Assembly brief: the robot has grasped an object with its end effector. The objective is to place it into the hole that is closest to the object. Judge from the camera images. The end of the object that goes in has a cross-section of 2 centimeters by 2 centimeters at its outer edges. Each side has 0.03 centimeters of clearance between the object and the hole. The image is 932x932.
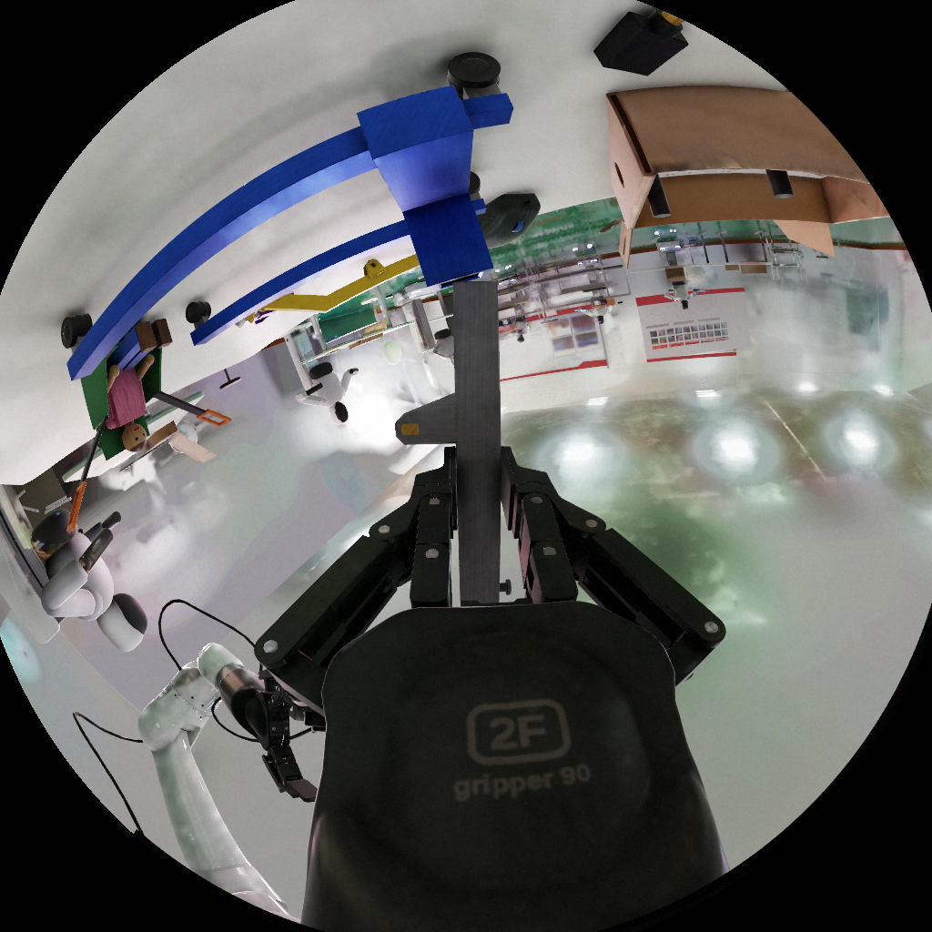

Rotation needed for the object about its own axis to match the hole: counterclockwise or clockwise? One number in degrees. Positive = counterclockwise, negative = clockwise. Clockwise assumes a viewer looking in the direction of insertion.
2
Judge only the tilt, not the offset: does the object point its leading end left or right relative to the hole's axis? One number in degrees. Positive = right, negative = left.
15
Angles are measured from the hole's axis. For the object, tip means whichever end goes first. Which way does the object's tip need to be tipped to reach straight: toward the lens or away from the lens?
Toward the lens, by 15°.
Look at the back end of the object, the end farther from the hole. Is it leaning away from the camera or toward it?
Toward it
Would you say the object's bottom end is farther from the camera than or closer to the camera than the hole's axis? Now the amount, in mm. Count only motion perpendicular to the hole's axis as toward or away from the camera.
Hard to tell from this view: somewhere between 20.0 mm closer and 0.0 mm. A closer look or another angle would help.
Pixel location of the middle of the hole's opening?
(460, 280)
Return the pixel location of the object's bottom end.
(474, 287)
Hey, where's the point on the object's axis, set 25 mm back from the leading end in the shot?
(475, 337)
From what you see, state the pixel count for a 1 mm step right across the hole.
2.0
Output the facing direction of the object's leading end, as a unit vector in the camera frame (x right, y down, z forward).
[-0.02, -0.98, -0.18]
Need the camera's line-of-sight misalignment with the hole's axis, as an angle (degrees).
84
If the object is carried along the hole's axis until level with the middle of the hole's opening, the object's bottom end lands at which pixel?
(470, 275)
